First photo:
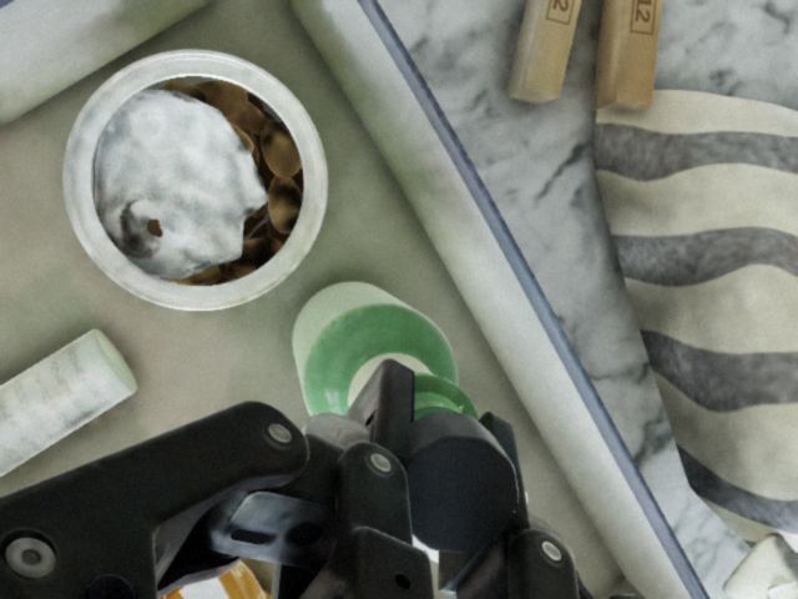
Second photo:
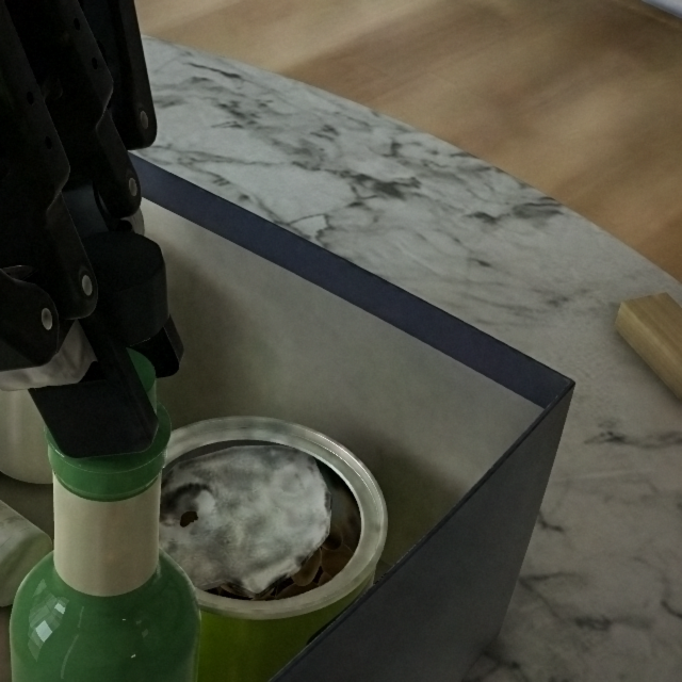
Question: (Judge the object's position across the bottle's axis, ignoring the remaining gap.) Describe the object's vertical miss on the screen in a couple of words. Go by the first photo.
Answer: Too far up
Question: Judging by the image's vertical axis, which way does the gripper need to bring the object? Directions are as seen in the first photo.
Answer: Down
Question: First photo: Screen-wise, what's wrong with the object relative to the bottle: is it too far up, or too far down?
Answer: It's too far up on the screen.
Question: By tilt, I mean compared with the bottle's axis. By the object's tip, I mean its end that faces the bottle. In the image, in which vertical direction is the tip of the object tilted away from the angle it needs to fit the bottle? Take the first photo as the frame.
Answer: Up
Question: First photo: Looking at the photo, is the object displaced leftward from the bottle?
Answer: Yes
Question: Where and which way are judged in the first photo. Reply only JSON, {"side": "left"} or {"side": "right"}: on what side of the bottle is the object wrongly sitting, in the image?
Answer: {"side": "left"}
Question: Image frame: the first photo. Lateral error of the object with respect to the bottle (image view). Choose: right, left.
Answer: Left
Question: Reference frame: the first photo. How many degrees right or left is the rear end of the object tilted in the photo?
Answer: 3° left.
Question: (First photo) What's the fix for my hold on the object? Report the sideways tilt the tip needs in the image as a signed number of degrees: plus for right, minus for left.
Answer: -3°
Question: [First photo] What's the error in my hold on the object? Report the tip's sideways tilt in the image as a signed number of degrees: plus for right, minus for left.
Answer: 3°
